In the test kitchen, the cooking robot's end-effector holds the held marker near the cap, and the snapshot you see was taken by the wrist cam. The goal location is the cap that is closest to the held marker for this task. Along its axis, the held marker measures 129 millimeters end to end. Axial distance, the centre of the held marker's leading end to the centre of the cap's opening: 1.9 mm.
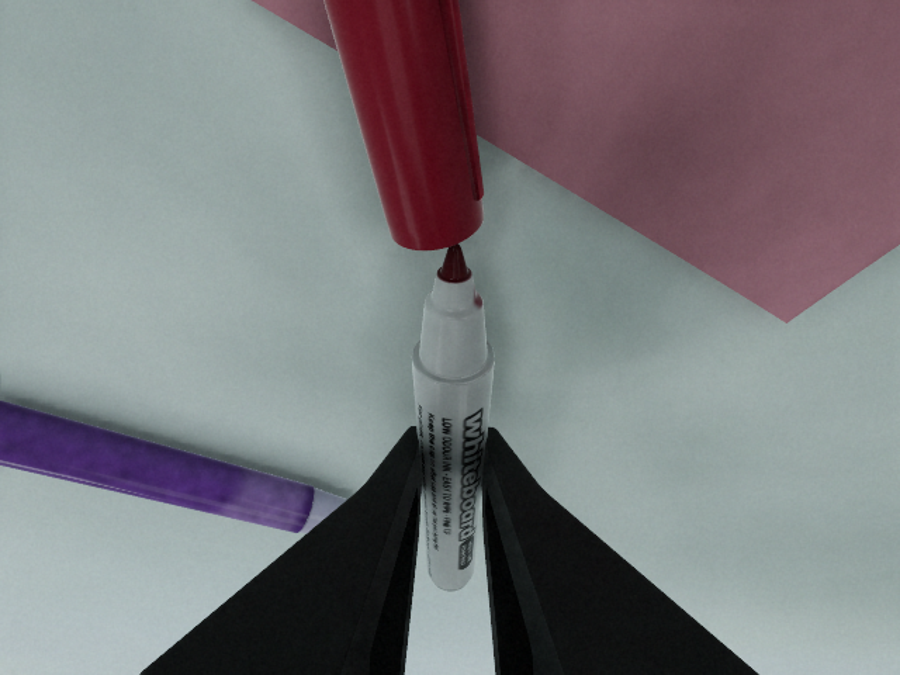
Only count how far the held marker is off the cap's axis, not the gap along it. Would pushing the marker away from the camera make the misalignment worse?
No

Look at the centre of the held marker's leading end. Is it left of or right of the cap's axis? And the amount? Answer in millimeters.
Right, 2.2 mm

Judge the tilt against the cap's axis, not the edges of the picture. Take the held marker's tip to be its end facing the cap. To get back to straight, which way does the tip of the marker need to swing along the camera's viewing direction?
Toward the camera

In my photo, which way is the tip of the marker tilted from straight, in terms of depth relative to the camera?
Away from the camera

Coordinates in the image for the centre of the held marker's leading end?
(454,240)

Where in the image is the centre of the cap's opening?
(436,223)

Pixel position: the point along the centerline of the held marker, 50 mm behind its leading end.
(451,431)

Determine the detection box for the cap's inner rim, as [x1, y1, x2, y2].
[396, 201, 478, 248]

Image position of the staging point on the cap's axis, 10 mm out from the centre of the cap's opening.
(447,271)

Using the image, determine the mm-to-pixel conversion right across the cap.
6.1

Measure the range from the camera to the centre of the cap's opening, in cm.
7.7 cm

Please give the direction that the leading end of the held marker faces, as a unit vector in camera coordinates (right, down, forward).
[0.01, -0.75, -0.66]

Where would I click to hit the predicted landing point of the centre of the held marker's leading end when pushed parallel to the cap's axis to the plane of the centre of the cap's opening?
(452,230)

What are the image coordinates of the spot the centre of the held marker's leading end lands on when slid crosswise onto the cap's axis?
(439,233)
